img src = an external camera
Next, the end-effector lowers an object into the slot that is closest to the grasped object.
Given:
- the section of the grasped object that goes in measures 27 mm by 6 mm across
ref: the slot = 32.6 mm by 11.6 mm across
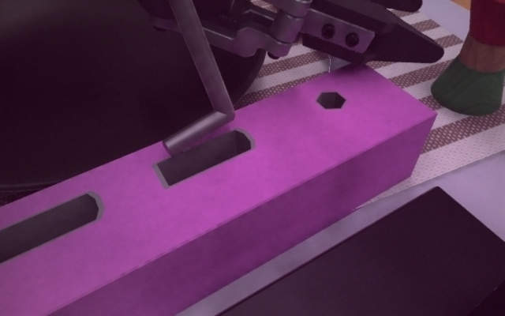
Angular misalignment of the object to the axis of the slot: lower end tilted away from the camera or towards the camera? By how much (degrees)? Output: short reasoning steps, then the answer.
If it were straight, the object would be seen about 47° from end-on
It's seen about 64° from end-on
Its back end leans 64 - 47 = 17° away from the camera, so its lower end points towards the camera
Final answer: Towards, 17 degrees
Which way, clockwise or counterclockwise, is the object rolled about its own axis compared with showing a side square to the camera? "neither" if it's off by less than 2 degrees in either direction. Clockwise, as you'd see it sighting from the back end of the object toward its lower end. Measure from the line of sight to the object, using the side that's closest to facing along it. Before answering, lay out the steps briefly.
Across its lower end, its midline runs from (170, 156) to (235, 117)
Square to the camera, that would run from (168, 152) to (239, 120)
So it's rolled about 16° counterclockwise
Final answer: Counterclockwise
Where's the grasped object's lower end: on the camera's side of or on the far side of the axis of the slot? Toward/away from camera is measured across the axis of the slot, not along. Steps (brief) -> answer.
Lower end at (204, 136), slot at (206, 155)
Gap along the axis ≈ 5.2 mm
Pushed straight in, it lands at (206, 146)
Its miss has a component of 8.5 px away from the camera
Scale that way ≈ 2.04 px/mm
Offset = 8.5 / 2.04 = 4.2 mm
Final answer: Far side
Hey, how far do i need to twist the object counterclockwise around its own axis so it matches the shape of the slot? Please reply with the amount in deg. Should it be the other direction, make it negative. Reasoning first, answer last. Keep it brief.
Across its lower end, its midline runs from (170, 156) to (235, 117)
Matched to the slot, that would run from (169, 155) to (237, 118)
So it's rolled about 6° counterclockwise
Final answer: -6
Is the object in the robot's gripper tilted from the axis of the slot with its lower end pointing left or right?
Right
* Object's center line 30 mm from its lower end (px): (166, 54)
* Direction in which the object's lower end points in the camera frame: [0.31, 0.79, 0.54]
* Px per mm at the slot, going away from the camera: 2.1
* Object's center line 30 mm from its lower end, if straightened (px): (190, 60)
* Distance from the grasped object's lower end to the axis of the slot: 4.2 mm
